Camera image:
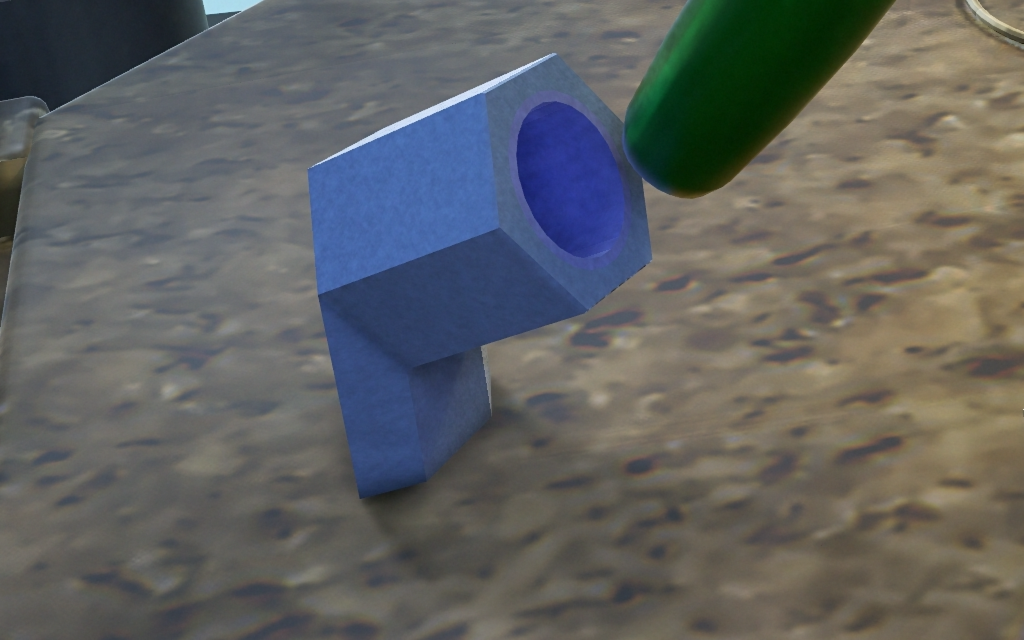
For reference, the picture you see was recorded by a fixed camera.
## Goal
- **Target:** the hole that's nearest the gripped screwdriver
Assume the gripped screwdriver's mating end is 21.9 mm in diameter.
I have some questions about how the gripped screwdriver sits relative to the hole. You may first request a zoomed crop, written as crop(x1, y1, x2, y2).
crop(400, 0, 970, 570)
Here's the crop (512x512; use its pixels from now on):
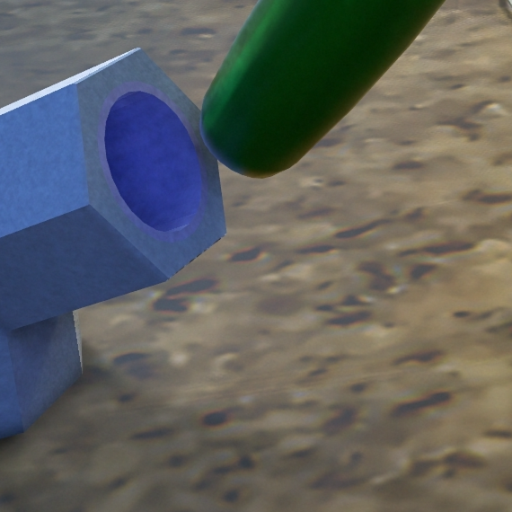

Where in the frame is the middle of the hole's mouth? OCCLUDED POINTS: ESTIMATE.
[154, 161]

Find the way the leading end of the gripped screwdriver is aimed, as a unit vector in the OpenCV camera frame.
[-0.43, 0.59, 0.69]

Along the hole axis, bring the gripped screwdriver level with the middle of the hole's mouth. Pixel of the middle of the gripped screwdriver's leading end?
[203, 160]

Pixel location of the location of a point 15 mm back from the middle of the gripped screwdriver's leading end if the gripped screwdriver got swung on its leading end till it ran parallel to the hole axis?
[309, 121]

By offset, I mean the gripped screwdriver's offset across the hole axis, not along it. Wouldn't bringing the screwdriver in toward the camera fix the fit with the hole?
Yes

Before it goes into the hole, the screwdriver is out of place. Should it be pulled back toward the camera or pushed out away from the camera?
Pulled back

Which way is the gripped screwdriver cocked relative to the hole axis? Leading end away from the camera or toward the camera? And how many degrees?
8 deg away

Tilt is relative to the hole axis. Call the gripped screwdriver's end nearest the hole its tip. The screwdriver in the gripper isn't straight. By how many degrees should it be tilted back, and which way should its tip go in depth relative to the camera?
8°, tip toward the camera
